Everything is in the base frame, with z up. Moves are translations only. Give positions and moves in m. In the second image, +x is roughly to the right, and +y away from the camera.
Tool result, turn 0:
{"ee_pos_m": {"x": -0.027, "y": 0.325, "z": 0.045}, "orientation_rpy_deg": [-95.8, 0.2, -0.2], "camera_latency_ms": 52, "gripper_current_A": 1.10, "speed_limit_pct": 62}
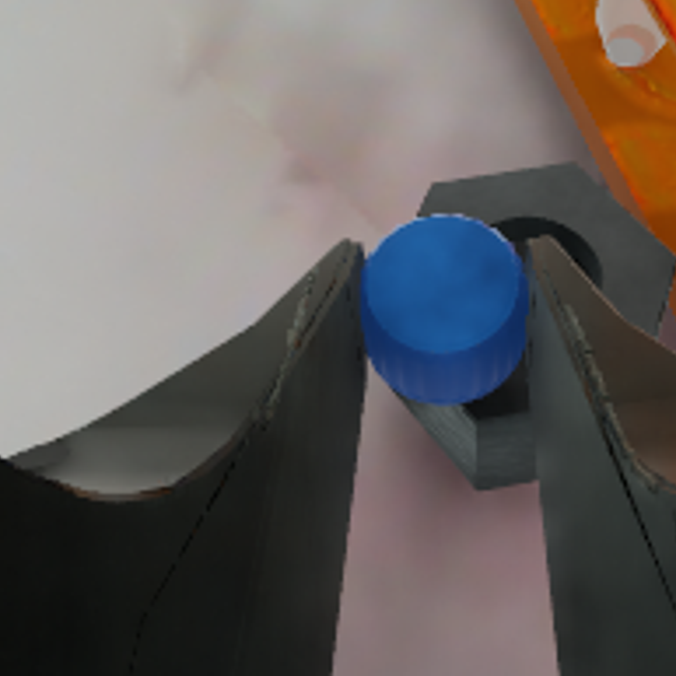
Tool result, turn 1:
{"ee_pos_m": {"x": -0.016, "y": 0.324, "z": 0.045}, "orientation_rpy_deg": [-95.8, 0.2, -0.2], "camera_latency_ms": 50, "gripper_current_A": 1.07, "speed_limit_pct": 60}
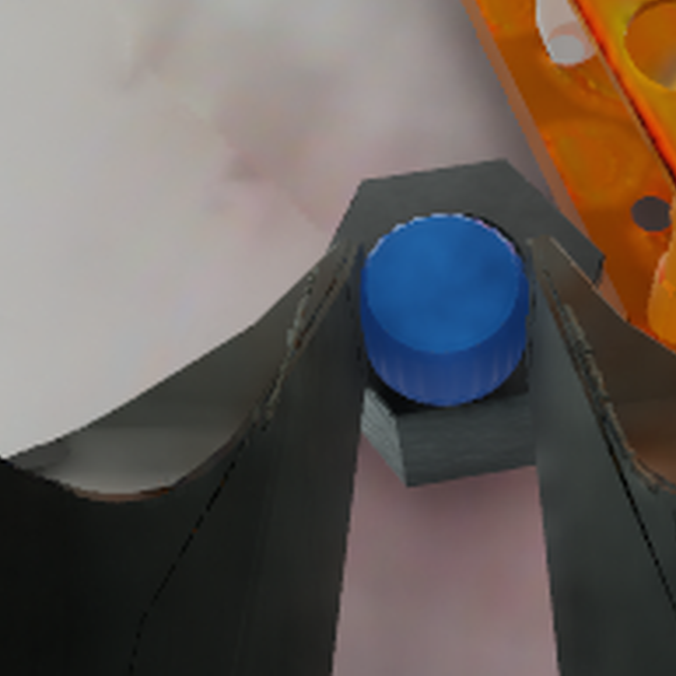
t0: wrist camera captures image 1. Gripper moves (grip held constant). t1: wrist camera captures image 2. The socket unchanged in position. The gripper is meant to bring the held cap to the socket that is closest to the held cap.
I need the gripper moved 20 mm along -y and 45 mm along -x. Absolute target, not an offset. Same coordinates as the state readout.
{"x": -0.061, "y": 0.304, "z": 0.045}
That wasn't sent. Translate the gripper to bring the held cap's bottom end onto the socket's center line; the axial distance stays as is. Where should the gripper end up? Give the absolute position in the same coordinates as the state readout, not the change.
{"x": -0.015, "y": 0.339, "z": 0.045}
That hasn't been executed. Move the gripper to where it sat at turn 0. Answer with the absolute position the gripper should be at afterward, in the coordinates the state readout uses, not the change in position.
{"x": -0.027, "y": 0.325, "z": 0.045}
